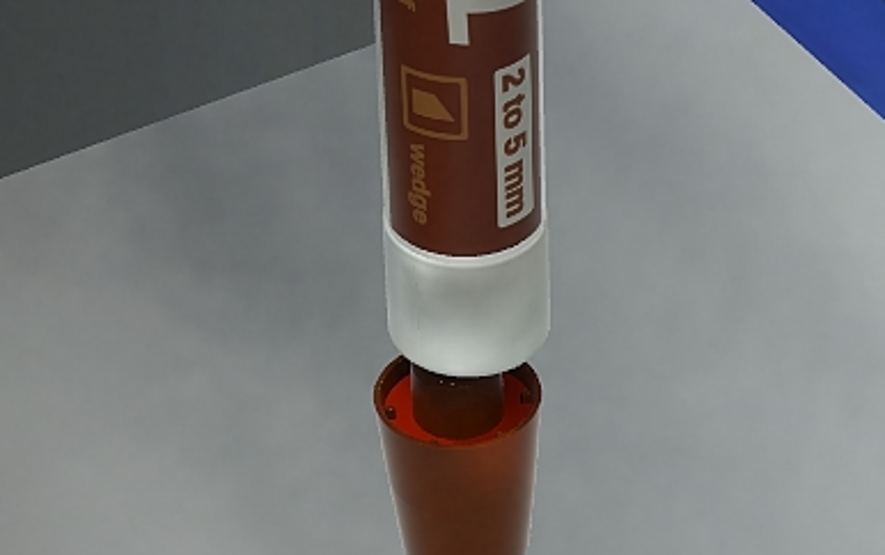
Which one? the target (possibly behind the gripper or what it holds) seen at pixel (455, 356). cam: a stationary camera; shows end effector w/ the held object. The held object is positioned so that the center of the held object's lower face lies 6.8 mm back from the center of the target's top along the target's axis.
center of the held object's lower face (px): (469, 326)
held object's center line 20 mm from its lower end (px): (464, 183)
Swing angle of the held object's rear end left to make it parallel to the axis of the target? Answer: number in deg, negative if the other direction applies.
1
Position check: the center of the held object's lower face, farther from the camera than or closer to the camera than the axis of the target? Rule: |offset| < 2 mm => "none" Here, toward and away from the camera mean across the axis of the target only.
closer
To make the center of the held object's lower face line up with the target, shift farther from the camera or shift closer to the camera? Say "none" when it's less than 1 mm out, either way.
farther
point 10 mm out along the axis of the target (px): (451, 287)
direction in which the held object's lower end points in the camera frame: [-0.08, 0.70, 0.71]
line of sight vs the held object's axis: 50°
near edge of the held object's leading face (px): (472, 378)
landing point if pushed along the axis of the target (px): (471, 372)
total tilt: 1°
